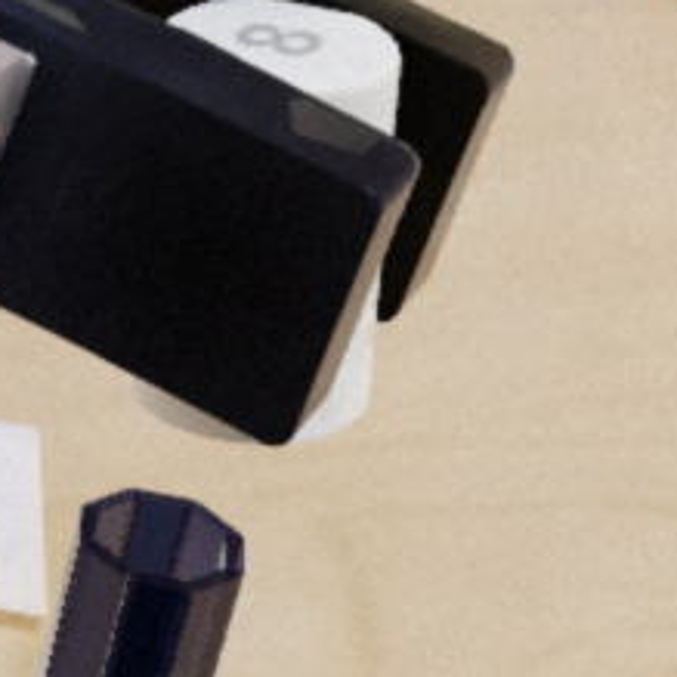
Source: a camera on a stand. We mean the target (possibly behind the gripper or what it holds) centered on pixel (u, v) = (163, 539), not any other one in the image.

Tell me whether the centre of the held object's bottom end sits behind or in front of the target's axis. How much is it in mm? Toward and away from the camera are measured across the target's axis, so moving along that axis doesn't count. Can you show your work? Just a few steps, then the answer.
Leading end at [247, 389], target at [163, 539]
Gap along the axis ≈ 15.3 mm
Pushed straight on, it lands at [200, 557]
Its miss has a component of 8.2 px toward the viewer
Scale that way ≈ 7.15 px/mm
Offset = 8.2 / 7.15 = 1.1 mm
=> in front, 1.1 mm
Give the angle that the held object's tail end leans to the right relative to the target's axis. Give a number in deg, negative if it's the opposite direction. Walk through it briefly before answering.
Leading end at [247, 389]
20 mm back along its center line: [269, 139]
If it were straight, that would be at [312, 153]
The difference has a component of 44.8 px to the left
At about 14.13 px/mm, that's 44.8 / 14.13 = 3.2 mm
Its tail end leans asin(3.2 / 20) = 9° that way, so its leading end points to the right
=> -9
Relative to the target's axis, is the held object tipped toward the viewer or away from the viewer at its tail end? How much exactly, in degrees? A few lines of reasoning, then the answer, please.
If it were straight, the held object would be seen about 60° from end-on
It's seen about 63° from end-on
Its tail end leans 63 - 60 = 3° away from the viewer, so its leading end points toward the viewer
=> away, 3 deg
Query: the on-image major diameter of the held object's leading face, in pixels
241 px
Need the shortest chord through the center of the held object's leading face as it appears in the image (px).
110 px
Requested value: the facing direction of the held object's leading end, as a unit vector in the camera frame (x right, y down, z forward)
[-0.04, 0.85, 0.52]
